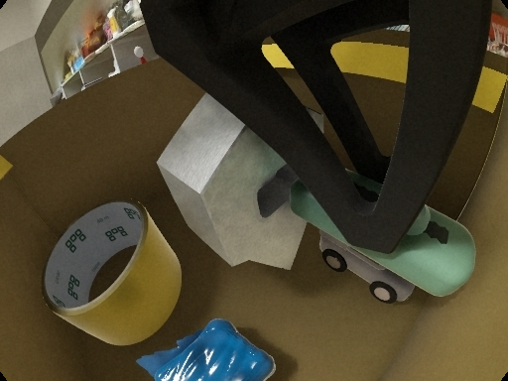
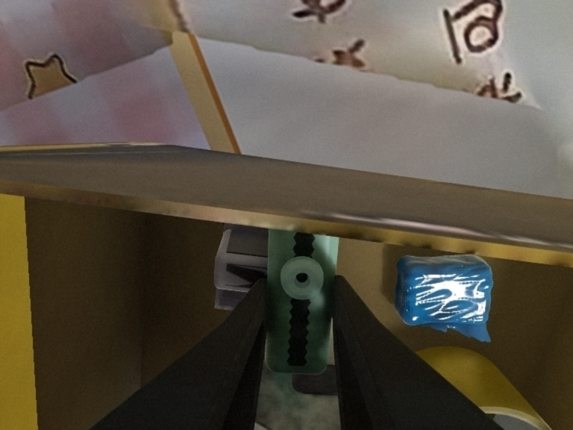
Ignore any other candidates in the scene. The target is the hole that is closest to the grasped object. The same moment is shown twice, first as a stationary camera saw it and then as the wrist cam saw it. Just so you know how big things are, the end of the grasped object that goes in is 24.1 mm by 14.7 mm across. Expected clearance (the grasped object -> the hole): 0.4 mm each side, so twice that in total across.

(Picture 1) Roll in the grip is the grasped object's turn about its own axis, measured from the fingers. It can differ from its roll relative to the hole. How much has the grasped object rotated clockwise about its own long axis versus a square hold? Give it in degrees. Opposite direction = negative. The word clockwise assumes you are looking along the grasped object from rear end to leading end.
-2.2

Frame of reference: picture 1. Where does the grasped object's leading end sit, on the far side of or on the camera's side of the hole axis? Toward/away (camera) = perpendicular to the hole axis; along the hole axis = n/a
far side

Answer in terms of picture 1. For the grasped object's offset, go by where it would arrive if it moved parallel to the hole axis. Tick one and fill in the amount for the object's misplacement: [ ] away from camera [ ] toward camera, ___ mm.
Away from camera, 11.6 mm

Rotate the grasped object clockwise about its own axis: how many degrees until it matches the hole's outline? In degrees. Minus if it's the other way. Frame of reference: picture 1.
-0.4

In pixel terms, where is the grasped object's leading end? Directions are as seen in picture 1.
[303, 182]

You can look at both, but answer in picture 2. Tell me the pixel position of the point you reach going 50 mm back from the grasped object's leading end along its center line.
[303, 243]

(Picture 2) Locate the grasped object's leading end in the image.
[295, 366]

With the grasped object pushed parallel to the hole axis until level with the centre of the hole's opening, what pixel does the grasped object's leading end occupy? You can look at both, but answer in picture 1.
[301, 182]

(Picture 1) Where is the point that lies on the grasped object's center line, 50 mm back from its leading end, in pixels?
[422, 243]

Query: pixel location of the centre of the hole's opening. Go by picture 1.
[283, 186]

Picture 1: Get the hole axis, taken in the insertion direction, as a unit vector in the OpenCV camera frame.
[-0.70, -0.35, 0.62]

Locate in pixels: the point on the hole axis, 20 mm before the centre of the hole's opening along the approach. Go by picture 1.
[334, 208]

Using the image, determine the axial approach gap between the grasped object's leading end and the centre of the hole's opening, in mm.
0.6 mm

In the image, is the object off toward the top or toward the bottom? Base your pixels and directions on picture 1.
Top

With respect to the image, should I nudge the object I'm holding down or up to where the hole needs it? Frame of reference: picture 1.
down

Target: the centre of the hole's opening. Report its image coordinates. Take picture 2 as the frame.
[324, 378]

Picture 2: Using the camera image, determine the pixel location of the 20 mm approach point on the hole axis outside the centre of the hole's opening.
[328, 332]

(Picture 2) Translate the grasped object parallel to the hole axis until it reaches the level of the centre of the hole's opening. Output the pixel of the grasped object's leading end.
[295, 367]

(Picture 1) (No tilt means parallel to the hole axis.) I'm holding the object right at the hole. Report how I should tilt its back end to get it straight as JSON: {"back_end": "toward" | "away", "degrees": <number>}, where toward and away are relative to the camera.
{"back_end": "toward", "degrees": 2.0}

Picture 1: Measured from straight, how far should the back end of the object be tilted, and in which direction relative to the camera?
2.0°, toward the camera

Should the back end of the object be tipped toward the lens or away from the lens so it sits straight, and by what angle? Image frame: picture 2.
Toward the lens, 3.5°

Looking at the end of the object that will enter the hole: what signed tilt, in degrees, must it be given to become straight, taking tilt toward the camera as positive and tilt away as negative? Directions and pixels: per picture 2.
-3.5°

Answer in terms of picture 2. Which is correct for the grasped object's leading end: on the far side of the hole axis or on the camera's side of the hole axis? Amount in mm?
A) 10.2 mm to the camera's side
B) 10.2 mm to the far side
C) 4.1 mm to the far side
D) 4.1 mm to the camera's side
C
